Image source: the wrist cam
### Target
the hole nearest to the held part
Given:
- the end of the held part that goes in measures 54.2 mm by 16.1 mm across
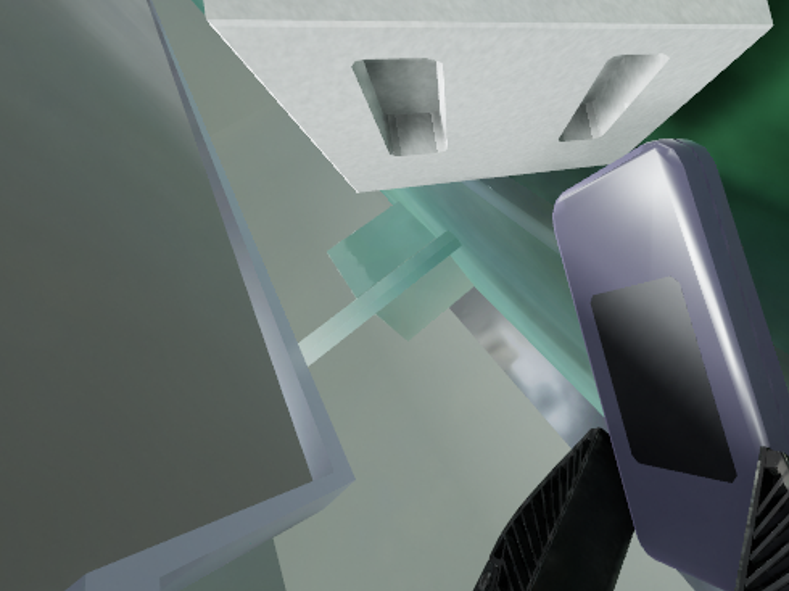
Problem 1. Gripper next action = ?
Tilt the held part's back end 4.0° left, pivoting on its leading end. Twist it 21.4° counterclockwise, as seen from its back end. Move the held part 0.6 mm right and 3.8 mm away from the camera. Then guide it straight in.
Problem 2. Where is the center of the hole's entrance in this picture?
[604, 106]
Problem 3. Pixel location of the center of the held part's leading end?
[615, 168]
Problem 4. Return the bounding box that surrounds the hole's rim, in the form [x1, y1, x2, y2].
[556, 53, 674, 142]
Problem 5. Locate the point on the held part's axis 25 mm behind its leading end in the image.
[640, 253]
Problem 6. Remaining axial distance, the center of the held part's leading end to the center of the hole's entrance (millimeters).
20.0 mm
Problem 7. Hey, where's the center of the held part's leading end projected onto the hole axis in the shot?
[618, 171]
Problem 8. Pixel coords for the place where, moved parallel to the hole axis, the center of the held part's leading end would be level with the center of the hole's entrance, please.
[601, 101]
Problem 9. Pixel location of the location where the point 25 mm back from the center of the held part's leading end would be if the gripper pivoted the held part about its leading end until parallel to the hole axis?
[634, 254]
